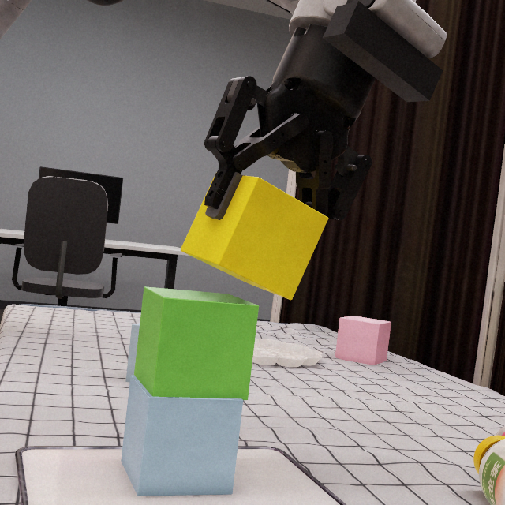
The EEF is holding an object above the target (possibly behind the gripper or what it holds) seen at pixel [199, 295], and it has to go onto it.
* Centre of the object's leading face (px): [234, 275]
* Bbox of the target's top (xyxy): [143, 286, 259, 305]
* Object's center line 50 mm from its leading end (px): [260, 217]
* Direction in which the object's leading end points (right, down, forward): [-0.41, 0.91, -0.08]
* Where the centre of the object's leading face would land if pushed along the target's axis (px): [231, 297]
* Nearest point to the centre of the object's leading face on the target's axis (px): [201, 272]

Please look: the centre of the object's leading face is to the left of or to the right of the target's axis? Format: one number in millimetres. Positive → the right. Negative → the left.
25

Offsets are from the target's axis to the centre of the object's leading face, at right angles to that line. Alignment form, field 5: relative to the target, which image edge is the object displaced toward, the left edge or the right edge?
Right edge

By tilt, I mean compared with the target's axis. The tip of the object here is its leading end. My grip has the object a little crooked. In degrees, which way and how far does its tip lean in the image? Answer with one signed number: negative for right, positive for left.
18°

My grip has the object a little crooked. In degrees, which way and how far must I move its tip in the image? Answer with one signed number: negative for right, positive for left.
-18°

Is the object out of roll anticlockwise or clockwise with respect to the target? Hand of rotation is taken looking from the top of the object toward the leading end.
Anticlockwise

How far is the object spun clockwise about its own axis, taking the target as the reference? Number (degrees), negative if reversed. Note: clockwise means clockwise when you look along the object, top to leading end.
-10

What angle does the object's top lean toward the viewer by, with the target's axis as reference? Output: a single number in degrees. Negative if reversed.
-6

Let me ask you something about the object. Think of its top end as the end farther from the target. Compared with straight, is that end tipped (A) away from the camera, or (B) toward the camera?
A

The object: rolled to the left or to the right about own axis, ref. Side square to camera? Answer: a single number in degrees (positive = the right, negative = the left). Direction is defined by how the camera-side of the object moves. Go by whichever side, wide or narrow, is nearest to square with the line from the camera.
30
